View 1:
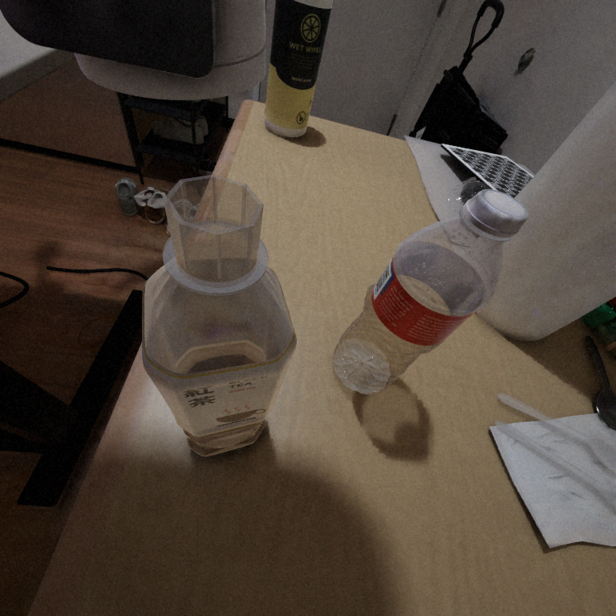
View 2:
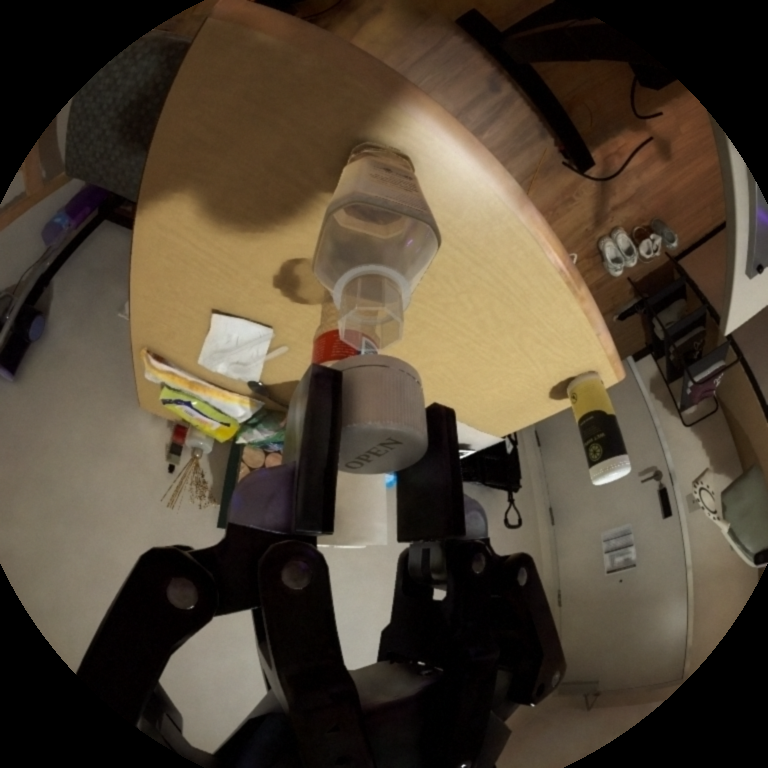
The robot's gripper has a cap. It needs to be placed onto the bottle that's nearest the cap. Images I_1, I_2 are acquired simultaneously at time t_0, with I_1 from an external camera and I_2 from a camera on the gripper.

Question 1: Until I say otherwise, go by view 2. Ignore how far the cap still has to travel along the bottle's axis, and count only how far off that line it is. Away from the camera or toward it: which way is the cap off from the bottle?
toward
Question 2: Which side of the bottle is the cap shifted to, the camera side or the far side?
The camera side, 6 mm.
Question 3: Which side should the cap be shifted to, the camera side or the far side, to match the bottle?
The far side, 6 mm.
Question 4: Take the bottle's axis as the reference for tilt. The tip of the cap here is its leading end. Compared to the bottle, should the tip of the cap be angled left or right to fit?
Right.
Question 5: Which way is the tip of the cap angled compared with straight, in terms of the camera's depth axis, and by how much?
Away from the camera, 5.7°
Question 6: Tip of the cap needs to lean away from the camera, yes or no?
No
